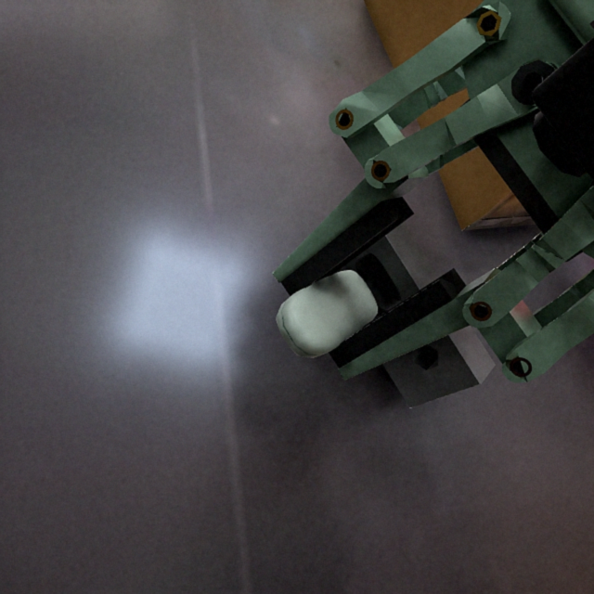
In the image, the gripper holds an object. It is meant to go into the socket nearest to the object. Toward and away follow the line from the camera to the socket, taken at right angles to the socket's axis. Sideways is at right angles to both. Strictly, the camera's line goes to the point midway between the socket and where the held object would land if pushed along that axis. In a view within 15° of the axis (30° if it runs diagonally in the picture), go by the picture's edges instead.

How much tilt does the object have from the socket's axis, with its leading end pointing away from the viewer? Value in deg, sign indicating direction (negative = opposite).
+6
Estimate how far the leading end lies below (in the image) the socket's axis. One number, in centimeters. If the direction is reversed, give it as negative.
+0.05
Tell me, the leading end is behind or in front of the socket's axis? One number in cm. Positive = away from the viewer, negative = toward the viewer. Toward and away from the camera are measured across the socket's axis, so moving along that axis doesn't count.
+0.52
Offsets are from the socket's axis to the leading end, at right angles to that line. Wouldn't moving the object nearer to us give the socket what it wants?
Yes
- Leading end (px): (365,290)
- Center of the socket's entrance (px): (377,281)
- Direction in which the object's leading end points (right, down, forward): [0.55, -0.27, 0.79]
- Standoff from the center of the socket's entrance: 0.34 cm
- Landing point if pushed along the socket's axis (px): (369,288)
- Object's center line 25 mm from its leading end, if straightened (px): (333,310)
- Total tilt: 6°
